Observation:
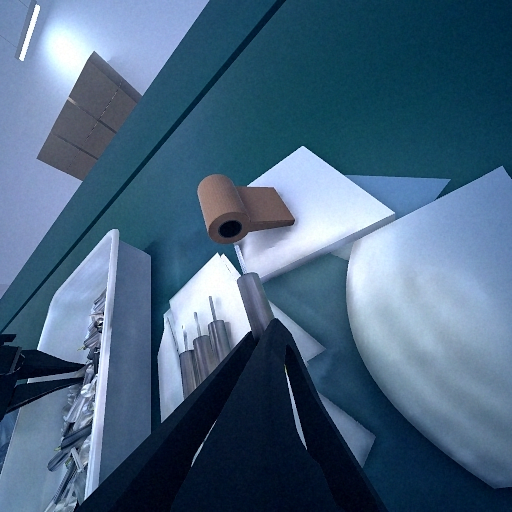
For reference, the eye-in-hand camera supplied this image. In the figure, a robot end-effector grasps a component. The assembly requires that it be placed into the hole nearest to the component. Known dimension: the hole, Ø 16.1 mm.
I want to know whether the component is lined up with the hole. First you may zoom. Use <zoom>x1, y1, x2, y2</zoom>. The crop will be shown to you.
<zoom>200, 190, 310, 300</zoom>
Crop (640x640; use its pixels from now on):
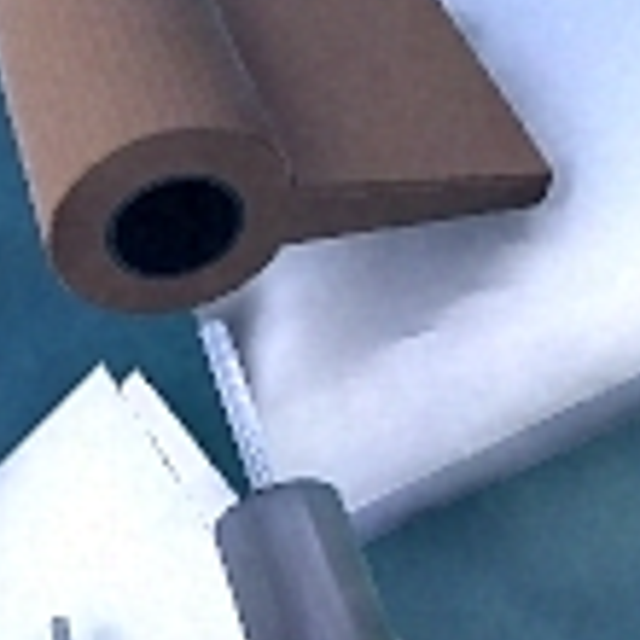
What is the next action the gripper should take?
Tilt the component's back end 2 degrees toward the viewer, pivoting on its leading end. Move the component 2.2 mm toward the viewer. Then push it straight in.
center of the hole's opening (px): (176, 229)
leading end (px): (212, 327)
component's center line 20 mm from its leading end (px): (259, 463)
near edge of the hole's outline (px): (160, 185)
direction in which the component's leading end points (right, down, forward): [-0.32, -0.79, 0.52]
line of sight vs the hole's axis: 46 degrees
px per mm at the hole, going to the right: 7.9
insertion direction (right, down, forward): [-0.33, -0.77, 0.55]
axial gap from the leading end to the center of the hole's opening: 15.2 mm
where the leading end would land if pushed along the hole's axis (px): (180, 240)
